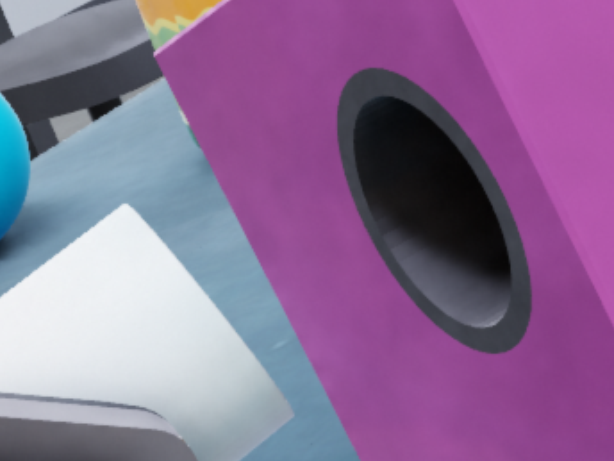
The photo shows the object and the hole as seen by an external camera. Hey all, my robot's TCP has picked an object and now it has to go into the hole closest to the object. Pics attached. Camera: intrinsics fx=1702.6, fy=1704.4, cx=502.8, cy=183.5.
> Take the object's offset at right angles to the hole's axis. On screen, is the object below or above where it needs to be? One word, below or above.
above

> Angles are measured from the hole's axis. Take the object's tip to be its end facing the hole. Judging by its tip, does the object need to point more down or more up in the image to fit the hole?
down

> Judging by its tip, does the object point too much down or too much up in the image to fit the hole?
up

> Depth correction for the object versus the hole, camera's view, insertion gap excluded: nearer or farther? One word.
farther

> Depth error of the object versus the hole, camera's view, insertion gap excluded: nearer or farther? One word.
nearer

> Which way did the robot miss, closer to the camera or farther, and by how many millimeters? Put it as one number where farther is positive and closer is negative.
-2 mm

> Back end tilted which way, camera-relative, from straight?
Away from the camera.
